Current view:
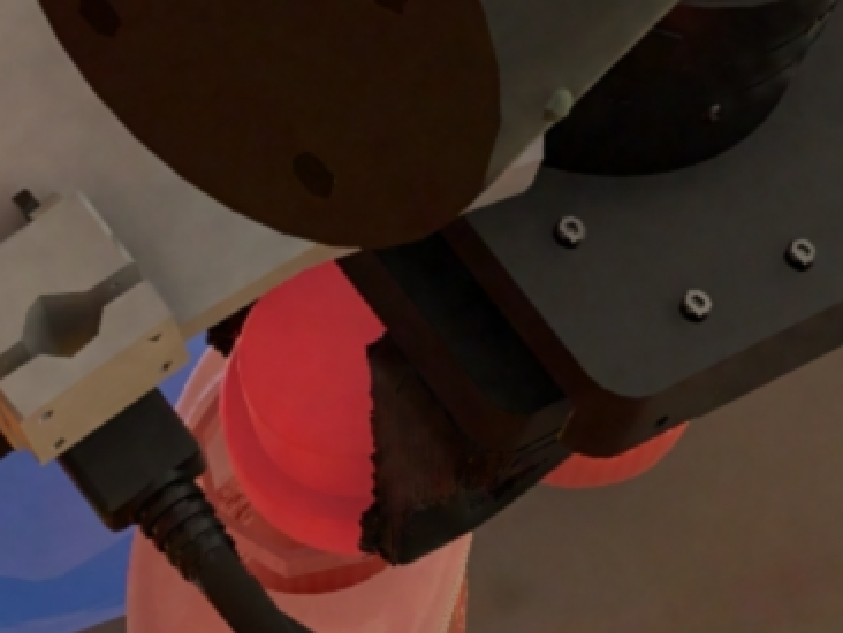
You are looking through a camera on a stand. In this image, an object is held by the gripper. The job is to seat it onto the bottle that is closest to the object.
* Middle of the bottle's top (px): (305, 452)
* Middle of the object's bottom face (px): (362, 423)
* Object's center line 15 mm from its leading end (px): (353, 384)
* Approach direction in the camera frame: [0.00, 0.34, 0.94]
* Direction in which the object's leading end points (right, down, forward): [0.09, 0.38, 0.92]
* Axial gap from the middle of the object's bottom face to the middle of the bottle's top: 3.7 mm
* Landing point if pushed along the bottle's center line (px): (362, 432)
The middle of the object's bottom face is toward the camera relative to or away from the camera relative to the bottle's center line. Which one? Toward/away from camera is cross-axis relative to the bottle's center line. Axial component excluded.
Away
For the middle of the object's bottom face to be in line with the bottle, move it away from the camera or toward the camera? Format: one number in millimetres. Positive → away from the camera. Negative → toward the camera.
-2.9
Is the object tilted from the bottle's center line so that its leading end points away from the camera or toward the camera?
Toward
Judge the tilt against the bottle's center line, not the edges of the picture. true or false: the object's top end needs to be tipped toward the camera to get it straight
true
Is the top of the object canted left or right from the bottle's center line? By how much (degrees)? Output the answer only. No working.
Left, 5 degrees
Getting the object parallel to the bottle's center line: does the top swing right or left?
Right
